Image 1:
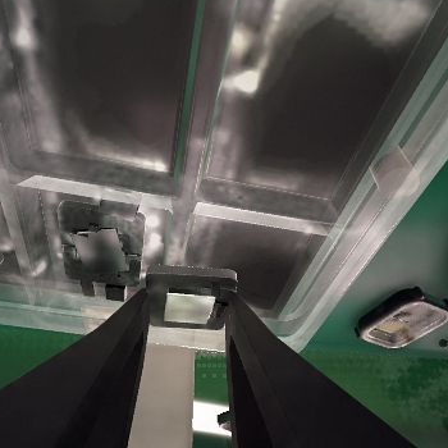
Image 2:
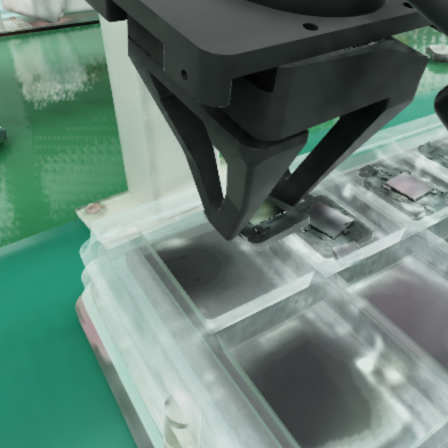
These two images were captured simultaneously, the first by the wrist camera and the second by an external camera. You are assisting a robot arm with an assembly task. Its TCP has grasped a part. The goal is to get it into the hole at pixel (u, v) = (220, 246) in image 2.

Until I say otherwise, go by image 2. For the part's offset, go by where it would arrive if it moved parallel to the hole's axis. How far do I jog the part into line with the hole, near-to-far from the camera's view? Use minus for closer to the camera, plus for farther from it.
-11.1 mm
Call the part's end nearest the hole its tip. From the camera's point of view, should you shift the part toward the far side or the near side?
The near side
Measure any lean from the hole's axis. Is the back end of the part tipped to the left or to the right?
left
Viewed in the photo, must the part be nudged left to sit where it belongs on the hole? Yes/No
Yes
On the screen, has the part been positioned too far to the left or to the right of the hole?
It has been positioned too far to the right.
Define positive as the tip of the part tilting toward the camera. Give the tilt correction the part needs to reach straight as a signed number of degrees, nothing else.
-5
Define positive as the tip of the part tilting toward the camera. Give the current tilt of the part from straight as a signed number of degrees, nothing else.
5
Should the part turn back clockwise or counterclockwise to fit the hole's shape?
clockwise
